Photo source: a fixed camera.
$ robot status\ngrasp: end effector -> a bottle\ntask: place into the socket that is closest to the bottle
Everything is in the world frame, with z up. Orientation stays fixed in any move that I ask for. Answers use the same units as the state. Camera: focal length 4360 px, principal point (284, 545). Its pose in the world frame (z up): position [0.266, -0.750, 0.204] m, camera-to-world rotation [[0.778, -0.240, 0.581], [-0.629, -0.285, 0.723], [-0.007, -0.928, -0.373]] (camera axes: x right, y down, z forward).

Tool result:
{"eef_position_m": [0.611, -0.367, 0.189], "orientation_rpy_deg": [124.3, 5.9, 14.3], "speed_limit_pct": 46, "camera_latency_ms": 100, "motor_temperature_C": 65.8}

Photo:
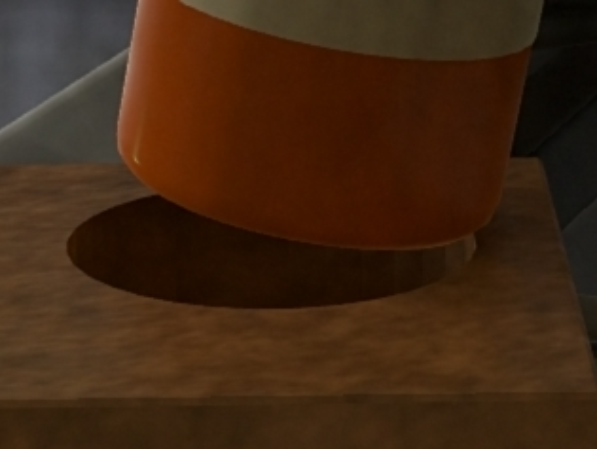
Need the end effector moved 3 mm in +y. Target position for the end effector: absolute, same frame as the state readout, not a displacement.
[0.611, -0.364, 0.189]

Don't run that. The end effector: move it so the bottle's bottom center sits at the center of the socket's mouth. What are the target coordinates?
[0.603, -0.371, 0.185]
